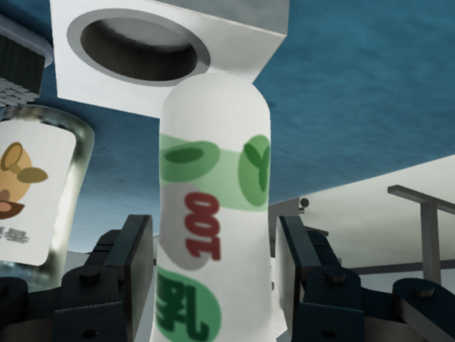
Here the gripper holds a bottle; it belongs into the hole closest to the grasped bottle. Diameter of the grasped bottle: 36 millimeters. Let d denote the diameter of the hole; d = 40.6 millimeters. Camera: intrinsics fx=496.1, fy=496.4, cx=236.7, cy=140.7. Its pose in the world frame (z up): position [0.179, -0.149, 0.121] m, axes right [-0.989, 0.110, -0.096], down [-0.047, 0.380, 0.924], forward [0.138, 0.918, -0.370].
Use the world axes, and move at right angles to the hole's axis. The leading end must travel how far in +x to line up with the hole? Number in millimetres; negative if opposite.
28
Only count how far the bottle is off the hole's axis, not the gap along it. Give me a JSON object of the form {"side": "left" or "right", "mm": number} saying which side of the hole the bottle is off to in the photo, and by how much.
{"side": "right", "mm": 27}
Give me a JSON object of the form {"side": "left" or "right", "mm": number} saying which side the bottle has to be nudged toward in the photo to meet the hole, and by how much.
{"side": "left", "mm": 27}
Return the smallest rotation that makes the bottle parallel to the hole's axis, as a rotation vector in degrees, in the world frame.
[1, 6, 0]
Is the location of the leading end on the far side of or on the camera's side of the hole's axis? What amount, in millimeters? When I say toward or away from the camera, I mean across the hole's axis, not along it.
6 mm to the camera's side
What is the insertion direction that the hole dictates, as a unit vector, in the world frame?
[0.00, 0.00, -1.00]
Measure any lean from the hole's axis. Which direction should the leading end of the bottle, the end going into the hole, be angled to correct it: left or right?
right
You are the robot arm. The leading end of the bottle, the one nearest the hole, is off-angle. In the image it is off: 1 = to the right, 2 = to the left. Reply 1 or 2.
2
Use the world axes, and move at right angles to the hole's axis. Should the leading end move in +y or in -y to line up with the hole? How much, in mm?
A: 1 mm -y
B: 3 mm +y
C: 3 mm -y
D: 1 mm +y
C
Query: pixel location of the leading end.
(215, 85)
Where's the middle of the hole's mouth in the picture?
(139, 52)
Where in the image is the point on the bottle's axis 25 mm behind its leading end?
(215, 154)
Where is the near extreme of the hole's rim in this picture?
(140, 19)
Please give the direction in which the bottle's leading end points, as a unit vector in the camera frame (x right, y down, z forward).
[-0.01, -0.93, 0.36]
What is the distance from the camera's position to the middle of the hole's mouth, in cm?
17.9 cm
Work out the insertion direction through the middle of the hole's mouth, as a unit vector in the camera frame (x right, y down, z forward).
[0.10, -0.92, 0.37]
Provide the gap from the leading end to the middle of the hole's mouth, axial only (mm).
10
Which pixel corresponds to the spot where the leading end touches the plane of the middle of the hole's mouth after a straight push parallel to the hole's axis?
(219, 58)
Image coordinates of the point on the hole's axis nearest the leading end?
(134, 78)
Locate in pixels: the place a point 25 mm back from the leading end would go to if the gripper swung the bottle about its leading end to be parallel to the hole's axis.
(206, 154)
